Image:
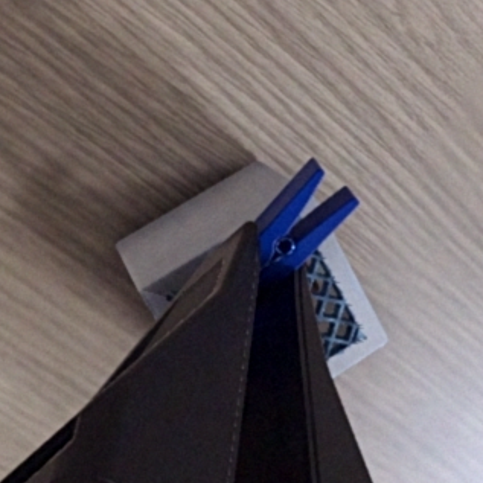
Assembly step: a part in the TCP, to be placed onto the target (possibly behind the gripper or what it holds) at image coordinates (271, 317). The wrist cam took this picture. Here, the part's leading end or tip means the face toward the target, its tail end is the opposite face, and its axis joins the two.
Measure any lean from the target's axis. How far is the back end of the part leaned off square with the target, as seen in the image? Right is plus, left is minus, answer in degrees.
-7°
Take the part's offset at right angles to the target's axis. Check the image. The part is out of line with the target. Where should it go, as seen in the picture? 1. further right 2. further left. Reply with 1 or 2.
1
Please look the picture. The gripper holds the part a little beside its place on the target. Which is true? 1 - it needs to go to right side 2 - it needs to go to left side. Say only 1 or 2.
1
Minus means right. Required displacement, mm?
-4.2 mm
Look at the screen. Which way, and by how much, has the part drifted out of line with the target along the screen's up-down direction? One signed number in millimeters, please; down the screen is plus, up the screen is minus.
-14.0 mm
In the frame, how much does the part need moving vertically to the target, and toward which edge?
14.0 mm, toward the bottom edge
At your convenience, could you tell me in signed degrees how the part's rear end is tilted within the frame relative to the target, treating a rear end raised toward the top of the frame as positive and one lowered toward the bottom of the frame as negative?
-7°
